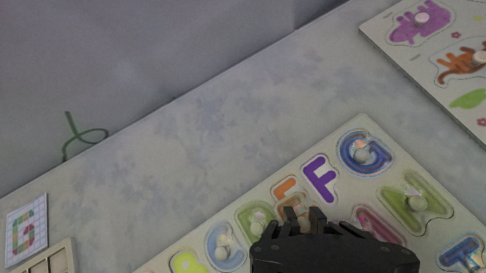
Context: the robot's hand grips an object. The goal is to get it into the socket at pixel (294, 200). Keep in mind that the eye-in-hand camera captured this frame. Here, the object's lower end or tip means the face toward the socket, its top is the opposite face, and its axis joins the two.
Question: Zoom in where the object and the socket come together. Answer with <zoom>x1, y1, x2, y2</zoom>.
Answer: <zoom>220, 103, 390, 273</zoom>
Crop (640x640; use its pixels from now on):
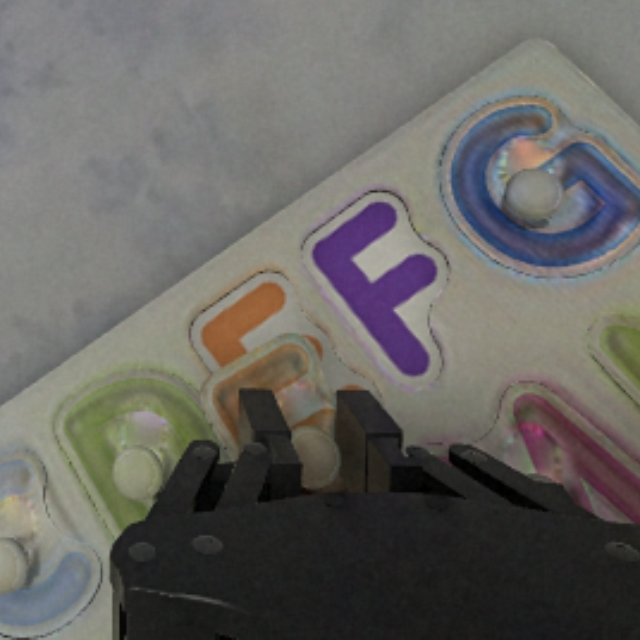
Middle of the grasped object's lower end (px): [300, 444]
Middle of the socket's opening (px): [281, 366]
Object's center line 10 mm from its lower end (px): [310, 441]
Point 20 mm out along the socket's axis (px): [276, 361]
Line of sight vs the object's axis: 13°
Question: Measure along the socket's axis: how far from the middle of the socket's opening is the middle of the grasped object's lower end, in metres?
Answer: Can't tell exactly from nearly end-on: about 0.0000 to 0.0190 m. A side view would settle it.
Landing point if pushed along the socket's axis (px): [303, 443]
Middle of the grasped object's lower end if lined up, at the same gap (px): [277, 362]
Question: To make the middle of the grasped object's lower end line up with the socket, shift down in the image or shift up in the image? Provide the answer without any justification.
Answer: Up
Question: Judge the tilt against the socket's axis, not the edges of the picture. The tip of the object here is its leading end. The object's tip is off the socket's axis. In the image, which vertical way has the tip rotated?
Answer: Down
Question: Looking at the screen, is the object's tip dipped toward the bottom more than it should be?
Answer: Yes
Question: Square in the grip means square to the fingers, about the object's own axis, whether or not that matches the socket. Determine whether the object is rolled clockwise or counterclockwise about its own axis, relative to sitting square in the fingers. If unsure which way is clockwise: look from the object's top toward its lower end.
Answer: Counterclockwise
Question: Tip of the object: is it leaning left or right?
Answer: Left.
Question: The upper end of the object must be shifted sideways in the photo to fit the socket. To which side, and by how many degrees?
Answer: Left, 15°
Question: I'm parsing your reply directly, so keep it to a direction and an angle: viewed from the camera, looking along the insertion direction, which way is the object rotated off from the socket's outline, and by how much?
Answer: clockwise 4°
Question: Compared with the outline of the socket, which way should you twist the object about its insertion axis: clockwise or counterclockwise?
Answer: Twist it counterclockwise.
